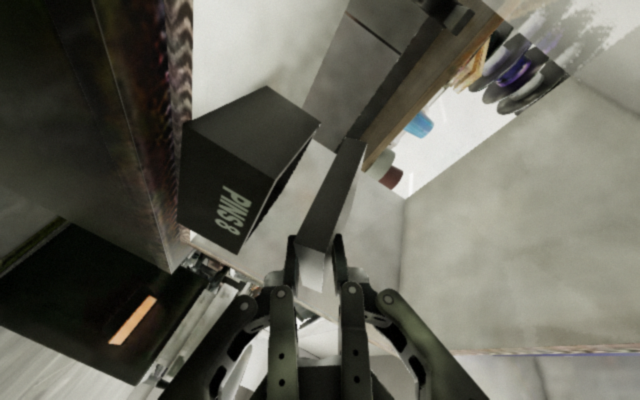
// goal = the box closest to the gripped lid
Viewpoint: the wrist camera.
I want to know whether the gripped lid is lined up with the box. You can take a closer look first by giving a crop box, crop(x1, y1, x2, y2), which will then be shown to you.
crop(190, 50, 470, 330)
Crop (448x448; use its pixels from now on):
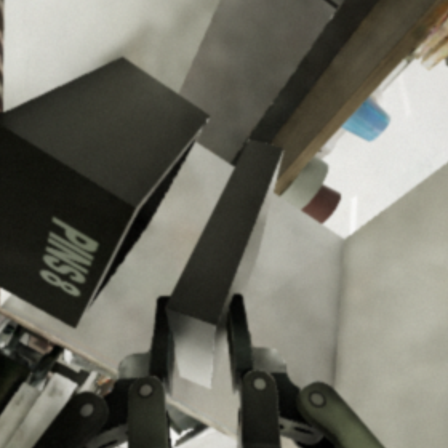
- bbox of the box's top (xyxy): [74, 114, 211, 330]
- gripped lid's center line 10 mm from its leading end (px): (229, 272)
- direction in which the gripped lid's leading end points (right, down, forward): [-0.93, -0.30, 0.20]
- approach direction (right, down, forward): [-0.84, -0.53, -0.12]
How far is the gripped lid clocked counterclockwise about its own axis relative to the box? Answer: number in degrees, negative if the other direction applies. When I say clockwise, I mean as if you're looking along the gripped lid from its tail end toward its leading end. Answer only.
+16
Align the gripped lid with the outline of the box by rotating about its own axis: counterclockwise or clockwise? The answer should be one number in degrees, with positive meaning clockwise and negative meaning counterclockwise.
+16
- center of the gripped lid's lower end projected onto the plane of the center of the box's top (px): (141, 223)
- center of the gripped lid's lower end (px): (211, 266)
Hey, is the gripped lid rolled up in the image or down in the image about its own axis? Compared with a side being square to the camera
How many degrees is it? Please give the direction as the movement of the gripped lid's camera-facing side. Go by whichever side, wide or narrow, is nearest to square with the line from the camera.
29° up
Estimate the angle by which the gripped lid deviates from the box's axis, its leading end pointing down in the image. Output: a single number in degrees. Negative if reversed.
+13
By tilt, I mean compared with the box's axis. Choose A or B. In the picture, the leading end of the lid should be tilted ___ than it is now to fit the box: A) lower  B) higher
B
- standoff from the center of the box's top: 44.8 mm
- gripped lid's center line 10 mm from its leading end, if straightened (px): (227, 275)
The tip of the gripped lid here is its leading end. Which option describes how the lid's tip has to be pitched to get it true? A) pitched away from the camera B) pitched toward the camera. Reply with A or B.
B
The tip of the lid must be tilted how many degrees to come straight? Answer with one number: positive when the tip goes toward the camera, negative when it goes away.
+19°
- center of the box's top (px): (144, 219)
